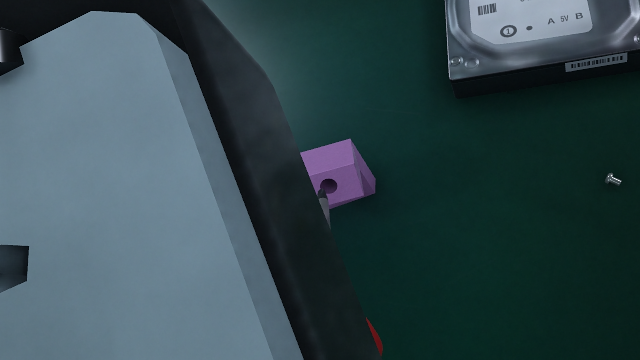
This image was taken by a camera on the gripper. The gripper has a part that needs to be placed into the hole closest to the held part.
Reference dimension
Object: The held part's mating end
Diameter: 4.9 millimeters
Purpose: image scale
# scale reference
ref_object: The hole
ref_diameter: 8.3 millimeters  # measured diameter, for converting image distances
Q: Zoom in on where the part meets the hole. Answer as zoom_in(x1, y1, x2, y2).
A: zoom_in(260, 120, 380, 240)
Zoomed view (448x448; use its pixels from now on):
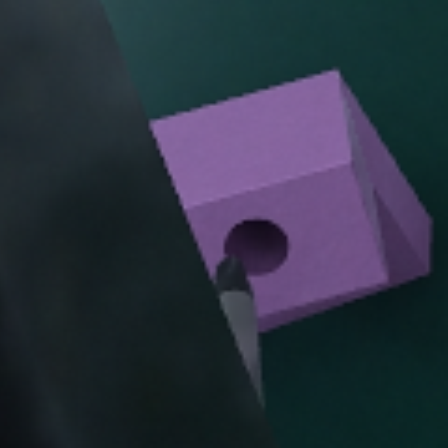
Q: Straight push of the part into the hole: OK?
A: No. Tilt the part's back end 6 deg away from the camera, pivoting on its leading end. Move the part 3 mm right and 10 mm away from the camera. Then guide it straight in.
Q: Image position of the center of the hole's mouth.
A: (256, 247)
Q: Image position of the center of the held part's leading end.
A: (231, 260)
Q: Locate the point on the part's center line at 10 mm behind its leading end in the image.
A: (232, 295)
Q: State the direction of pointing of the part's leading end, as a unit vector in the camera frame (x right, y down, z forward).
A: [-0.01, -0.38, 0.93]
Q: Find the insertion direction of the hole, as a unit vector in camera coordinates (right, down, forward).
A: [-0.02, -0.47, 0.88]
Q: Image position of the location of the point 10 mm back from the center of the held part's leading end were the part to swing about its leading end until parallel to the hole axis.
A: (233, 303)
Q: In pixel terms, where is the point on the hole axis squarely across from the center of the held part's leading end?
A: (263, 335)
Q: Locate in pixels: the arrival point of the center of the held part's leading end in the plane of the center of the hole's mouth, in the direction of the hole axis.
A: (226, 176)
